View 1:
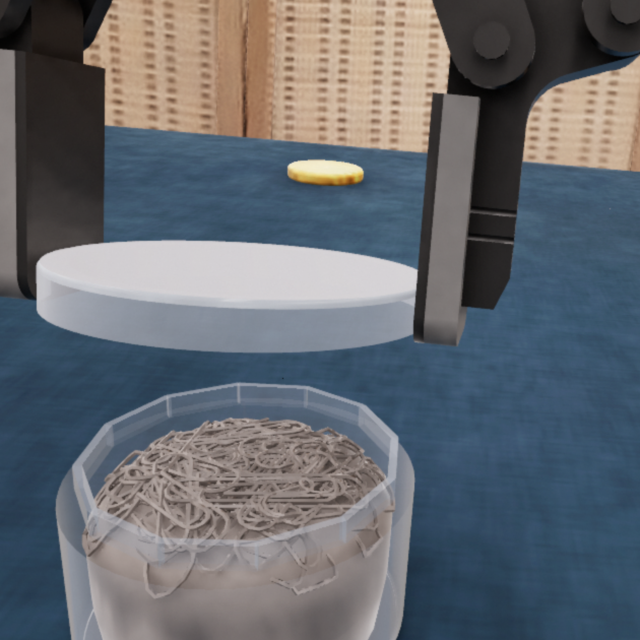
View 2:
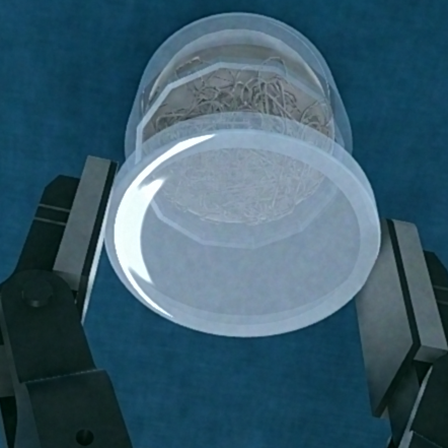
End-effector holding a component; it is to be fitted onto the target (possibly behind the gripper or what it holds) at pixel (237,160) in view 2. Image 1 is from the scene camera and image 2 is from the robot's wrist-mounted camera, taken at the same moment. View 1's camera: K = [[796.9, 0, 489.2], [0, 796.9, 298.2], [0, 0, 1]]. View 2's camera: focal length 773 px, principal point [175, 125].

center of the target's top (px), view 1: [246, 450]
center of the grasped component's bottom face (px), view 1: [245, 306]
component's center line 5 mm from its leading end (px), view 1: [246, 276]
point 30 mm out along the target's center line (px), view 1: [244, 286]
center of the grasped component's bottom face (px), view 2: [240, 223]
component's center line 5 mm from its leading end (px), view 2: [239, 238]
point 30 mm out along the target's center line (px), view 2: [239, 223]
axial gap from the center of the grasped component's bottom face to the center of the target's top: 25.6 mm
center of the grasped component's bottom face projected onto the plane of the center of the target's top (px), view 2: [238, 170]
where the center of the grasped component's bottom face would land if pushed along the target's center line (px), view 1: [246, 442]

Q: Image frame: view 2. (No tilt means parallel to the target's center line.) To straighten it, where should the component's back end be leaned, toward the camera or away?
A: It should be leaned toward the camera.

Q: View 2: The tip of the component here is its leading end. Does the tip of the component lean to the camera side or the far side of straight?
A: It leans to the camera side, by 9°.

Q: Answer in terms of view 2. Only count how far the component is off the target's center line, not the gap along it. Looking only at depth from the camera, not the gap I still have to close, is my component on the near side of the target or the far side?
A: It's on the far side.

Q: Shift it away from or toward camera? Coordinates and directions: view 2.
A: Toward

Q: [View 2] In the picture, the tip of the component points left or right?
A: right

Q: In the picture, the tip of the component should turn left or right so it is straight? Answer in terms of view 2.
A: left

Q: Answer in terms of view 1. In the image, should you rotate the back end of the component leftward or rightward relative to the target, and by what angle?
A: Leftward, 3°

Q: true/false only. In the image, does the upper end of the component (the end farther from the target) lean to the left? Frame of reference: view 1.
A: false

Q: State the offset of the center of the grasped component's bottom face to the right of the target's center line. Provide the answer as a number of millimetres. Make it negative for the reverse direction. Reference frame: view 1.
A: 0.1

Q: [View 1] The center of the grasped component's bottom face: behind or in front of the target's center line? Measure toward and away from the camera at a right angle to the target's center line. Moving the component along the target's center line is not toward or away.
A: behind

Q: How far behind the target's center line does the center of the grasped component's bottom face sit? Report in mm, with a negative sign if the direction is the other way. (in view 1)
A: 2.6
